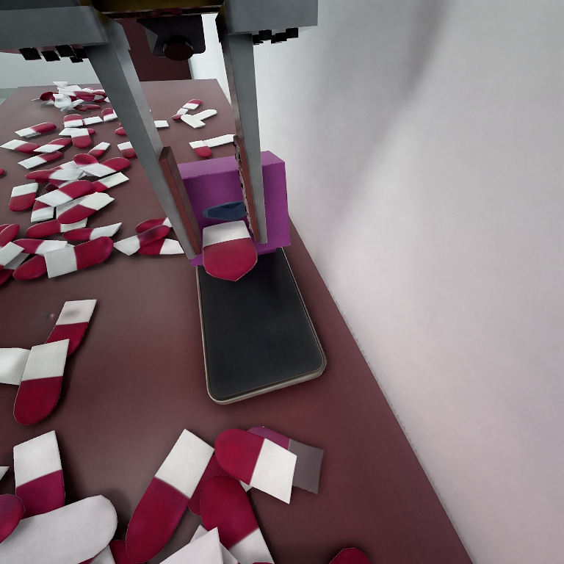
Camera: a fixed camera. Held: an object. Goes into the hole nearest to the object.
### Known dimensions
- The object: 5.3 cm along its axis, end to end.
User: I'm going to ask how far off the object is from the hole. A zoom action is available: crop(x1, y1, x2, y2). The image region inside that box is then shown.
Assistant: crop(170, 180, 290, 300)
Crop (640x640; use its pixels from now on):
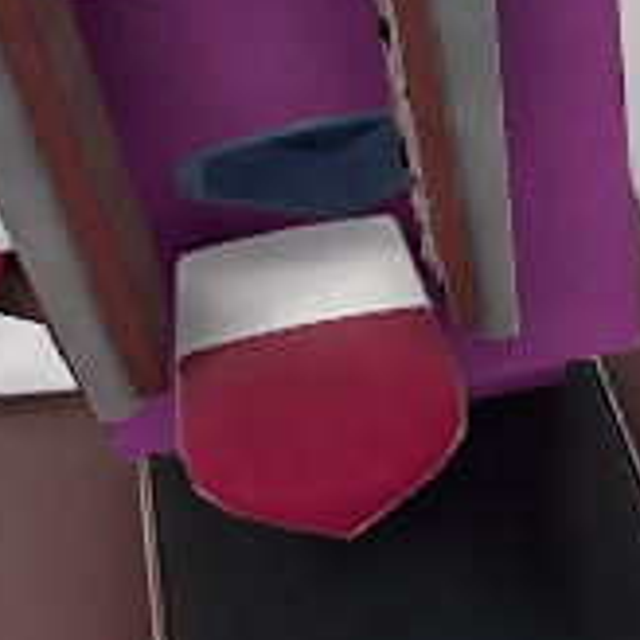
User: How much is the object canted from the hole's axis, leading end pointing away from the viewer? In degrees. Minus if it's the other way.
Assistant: +1
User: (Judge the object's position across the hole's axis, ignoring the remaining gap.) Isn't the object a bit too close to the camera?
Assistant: No
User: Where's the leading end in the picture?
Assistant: [290, 249]
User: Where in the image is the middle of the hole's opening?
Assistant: [337, 170]
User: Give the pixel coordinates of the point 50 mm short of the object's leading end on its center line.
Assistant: [339, 496]
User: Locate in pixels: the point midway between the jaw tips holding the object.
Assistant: [300, 308]
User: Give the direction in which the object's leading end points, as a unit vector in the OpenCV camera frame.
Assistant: [-0.27, -0.57, 0.77]
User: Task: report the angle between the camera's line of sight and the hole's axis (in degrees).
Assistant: 21°
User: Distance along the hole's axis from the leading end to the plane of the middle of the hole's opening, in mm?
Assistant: 3.0 mm
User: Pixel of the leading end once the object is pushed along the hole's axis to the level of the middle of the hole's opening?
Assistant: [288, 238]
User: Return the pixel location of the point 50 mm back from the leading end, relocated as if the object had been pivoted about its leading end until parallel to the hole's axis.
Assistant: [349, 504]
